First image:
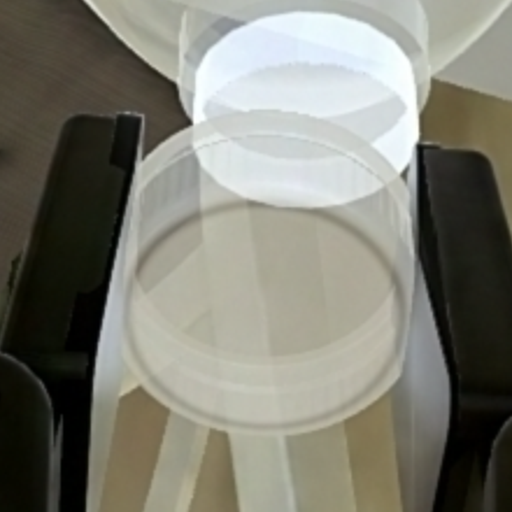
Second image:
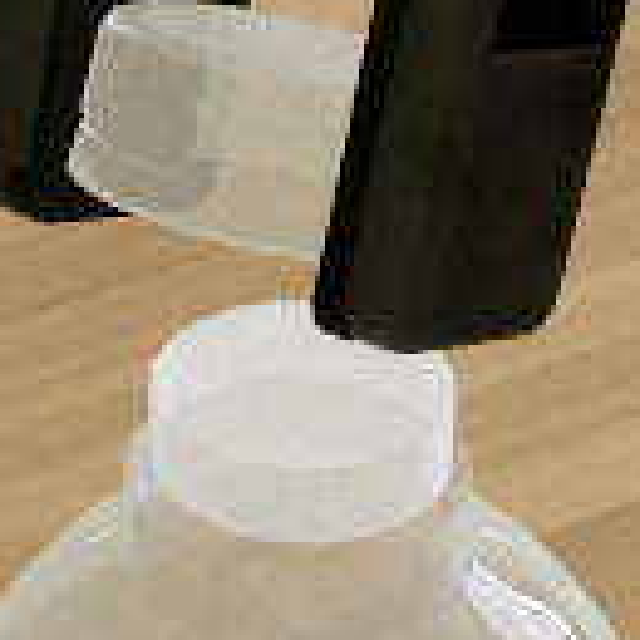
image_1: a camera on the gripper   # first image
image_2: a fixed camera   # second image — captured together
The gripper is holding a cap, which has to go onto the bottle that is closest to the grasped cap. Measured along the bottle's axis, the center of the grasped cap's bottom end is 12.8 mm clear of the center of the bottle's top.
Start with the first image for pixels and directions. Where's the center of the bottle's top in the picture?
(304, 140)

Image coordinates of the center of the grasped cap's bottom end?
(266, 245)

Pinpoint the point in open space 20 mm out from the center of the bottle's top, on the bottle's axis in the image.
(306, 315)

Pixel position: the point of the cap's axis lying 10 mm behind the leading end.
(264, 310)

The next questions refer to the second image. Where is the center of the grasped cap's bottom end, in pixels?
(265, 208)

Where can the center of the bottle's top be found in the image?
(303, 381)

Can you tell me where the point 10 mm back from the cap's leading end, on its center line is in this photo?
(293, 68)

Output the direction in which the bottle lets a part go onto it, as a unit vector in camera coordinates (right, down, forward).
[-0.07, 0.79, 0.61]

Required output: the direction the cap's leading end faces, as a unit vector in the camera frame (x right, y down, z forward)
[-0.23, 0.92, 0.31]

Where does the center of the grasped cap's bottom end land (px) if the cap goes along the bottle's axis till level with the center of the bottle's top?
(264, 362)

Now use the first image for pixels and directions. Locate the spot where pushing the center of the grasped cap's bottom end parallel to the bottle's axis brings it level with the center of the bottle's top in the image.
(267, 137)

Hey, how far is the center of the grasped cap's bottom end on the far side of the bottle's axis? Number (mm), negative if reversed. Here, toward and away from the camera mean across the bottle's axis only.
-0.5

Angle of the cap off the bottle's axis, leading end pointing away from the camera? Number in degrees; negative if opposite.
20.7

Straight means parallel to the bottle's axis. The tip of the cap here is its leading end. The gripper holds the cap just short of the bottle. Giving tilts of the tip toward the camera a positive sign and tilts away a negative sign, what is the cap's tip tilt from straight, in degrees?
-20.7°

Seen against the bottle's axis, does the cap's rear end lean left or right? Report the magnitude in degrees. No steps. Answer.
0.0 deg

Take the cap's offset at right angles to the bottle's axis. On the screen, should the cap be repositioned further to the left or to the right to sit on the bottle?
It should be repositioned further to the right.

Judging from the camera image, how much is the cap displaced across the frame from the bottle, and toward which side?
3.6 mm toward the left
